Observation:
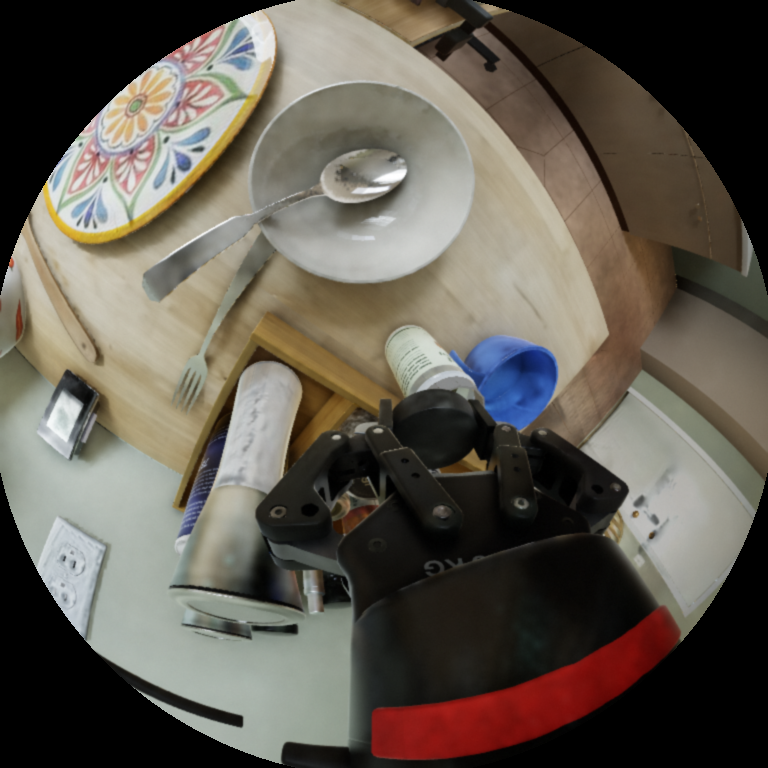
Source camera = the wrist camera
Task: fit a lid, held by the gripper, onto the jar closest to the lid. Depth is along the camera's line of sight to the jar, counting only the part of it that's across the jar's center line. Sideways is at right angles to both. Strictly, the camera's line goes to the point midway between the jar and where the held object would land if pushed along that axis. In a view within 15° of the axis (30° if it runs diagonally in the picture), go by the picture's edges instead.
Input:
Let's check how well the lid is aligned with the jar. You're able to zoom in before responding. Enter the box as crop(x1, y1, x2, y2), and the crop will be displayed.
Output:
crop(300, 310, 510, 520)
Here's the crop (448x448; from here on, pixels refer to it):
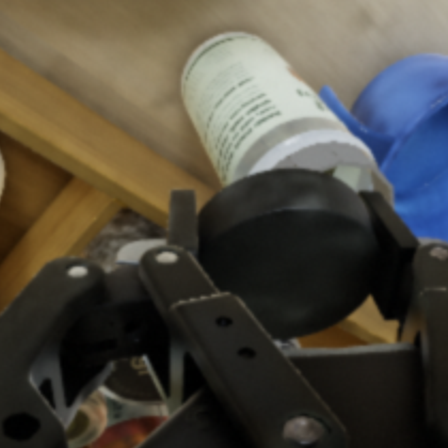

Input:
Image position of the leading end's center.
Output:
[279, 242]

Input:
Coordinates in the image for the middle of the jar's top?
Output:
[328, 226]

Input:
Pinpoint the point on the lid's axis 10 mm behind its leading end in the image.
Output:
[284, 267]

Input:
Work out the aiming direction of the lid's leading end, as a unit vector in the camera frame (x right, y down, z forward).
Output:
[-0.01, -0.58, 0.82]

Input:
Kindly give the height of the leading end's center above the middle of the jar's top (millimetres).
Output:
5

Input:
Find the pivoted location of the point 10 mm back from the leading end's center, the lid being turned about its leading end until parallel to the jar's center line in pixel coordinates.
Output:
[292, 265]

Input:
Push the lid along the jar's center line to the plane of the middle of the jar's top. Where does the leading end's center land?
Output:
[273, 230]

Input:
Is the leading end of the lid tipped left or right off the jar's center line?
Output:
Right

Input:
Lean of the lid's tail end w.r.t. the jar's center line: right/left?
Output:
Left

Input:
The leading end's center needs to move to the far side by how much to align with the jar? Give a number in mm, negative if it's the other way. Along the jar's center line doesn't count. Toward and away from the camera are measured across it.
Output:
11

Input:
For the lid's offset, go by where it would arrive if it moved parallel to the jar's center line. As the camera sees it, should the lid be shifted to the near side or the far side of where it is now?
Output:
the far side

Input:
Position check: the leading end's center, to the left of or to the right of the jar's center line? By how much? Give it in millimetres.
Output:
14 mm left

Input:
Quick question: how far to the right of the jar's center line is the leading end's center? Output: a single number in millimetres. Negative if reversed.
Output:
-14
